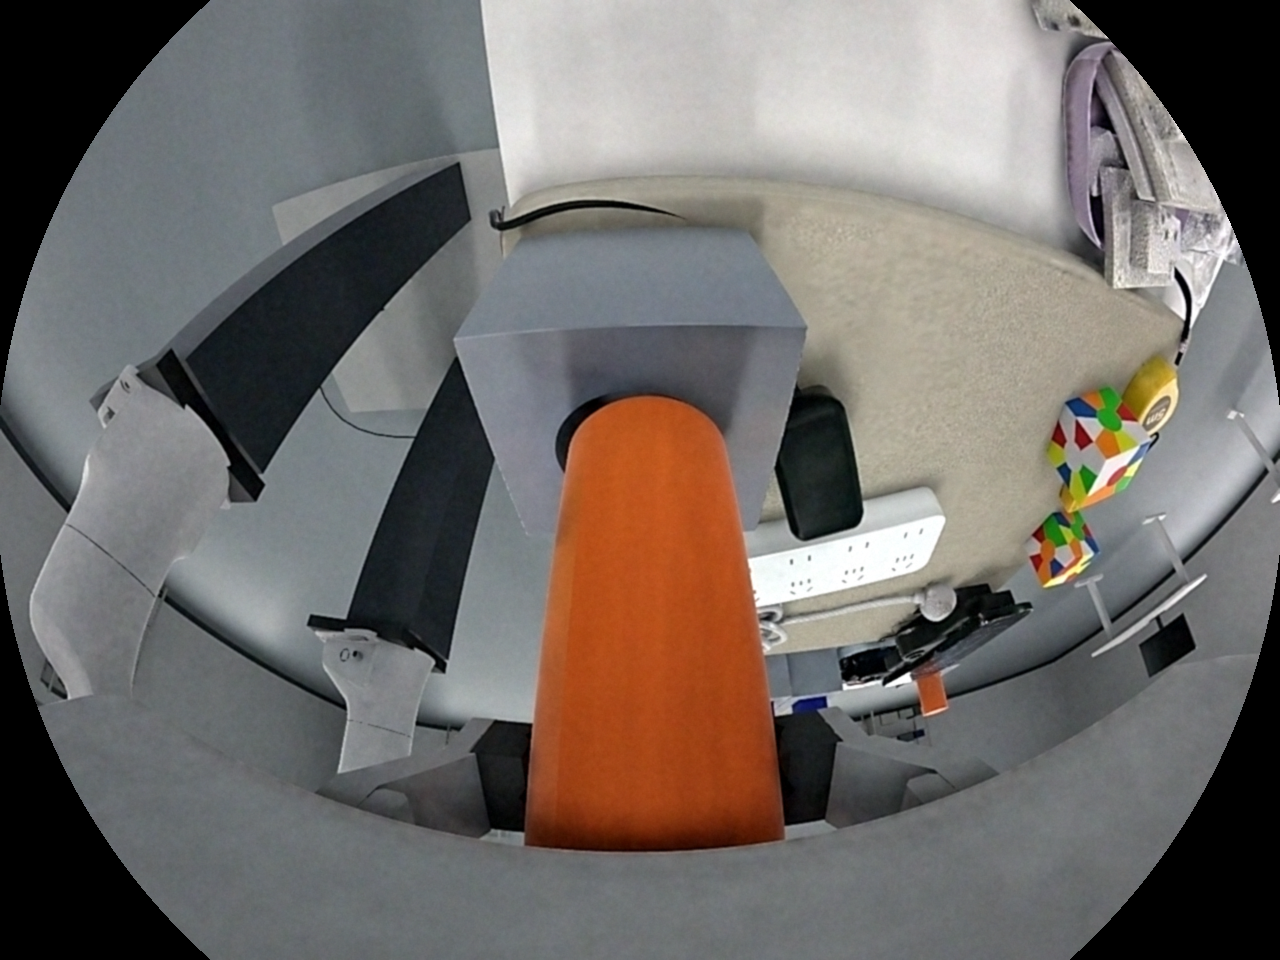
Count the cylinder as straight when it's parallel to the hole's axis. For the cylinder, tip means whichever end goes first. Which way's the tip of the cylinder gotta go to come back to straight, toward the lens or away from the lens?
Toward
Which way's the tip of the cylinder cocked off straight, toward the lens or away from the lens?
Away
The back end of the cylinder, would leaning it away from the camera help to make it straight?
Yes
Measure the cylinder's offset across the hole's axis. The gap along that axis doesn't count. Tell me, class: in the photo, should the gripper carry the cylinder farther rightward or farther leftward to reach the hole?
It should carry it farther leftward.
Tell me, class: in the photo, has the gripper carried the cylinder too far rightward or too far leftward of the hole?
It has carried it too far rightward.
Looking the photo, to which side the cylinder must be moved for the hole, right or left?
Left
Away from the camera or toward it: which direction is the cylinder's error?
Toward the camera.
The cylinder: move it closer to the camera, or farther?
Farther
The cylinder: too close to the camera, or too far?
Too close
